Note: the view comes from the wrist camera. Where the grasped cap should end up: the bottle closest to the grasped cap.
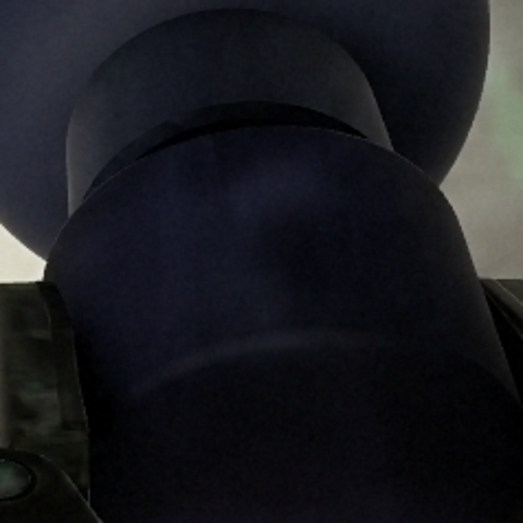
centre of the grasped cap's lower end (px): [249, 278]
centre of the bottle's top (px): [241, 250]
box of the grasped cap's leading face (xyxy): [41, 120, 461, 412]
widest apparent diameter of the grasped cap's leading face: 425 px
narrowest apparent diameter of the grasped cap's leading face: 288 px
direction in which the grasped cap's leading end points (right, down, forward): [0.00, -0.67, 0.74]
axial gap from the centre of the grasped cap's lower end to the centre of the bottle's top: 0.84 cm
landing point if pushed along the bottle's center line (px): [239, 232]
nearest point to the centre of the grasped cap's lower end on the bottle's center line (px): [250, 296]
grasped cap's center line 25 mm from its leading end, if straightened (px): [281, 441]
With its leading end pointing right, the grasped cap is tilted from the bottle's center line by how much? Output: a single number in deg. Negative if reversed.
0
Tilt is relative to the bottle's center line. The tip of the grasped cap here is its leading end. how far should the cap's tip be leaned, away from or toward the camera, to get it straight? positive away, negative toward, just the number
+10°
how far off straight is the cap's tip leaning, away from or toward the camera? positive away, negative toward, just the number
-10°
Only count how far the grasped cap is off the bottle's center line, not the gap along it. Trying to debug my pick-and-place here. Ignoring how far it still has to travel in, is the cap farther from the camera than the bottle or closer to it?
Closer
